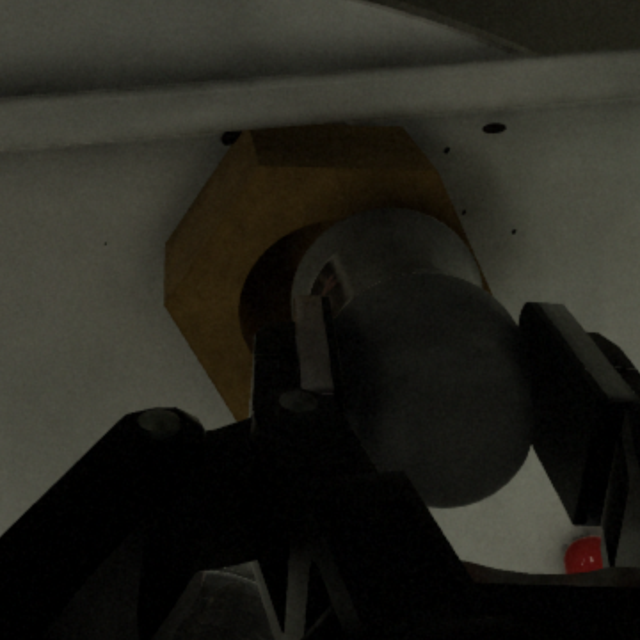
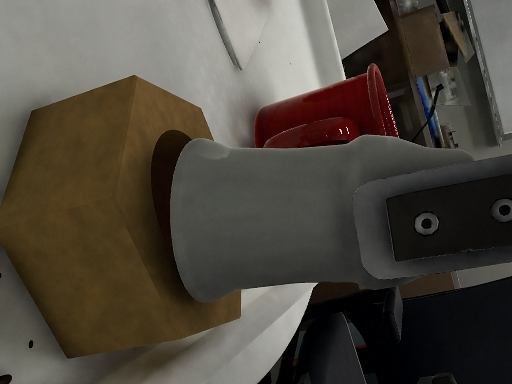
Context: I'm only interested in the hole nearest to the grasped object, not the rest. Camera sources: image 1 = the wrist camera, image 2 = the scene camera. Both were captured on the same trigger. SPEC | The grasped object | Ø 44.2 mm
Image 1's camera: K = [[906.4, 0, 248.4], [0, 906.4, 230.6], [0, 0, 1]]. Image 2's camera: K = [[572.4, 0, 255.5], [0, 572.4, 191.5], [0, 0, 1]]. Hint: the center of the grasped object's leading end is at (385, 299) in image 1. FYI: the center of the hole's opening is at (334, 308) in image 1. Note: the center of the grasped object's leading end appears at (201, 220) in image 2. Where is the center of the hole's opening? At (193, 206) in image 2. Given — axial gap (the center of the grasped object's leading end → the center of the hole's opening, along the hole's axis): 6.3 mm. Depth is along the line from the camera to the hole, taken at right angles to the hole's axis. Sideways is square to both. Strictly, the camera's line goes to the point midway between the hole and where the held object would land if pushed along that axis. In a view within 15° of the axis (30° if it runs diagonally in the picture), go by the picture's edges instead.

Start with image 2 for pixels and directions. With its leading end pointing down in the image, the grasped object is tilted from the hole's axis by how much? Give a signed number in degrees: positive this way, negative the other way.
-10
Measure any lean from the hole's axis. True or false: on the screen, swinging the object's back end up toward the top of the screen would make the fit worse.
False
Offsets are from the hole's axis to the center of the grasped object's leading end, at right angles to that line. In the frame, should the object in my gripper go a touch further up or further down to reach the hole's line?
up
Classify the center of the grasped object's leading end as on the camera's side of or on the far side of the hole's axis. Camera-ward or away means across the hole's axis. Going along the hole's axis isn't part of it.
Camera's side
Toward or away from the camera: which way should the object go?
Away from the camera
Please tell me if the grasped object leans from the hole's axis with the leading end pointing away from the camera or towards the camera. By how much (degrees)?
Towards, 4 degrees
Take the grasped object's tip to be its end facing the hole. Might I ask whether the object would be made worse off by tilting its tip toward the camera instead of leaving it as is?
Yes
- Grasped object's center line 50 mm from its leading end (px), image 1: (425, 384)
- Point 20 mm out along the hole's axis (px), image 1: (349, 351)
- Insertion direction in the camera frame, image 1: [-0.08, -0.40, 0.91]
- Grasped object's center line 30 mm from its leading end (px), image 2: (309, 214)
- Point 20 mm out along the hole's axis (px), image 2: (255, 190)
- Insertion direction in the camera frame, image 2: [-0.92, 0.23, 0.31]
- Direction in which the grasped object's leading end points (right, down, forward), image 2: [-0.97, 0.06, 0.25]
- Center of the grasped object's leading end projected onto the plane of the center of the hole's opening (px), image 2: (180, 225)
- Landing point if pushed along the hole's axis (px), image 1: (379, 287)
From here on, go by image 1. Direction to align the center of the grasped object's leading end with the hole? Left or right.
Left
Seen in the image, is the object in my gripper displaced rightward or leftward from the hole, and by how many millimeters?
Rightward, 12 mm
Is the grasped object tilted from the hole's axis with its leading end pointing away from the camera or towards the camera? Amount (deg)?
Away, 11 degrees
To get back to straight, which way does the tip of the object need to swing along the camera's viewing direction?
Toward the camera
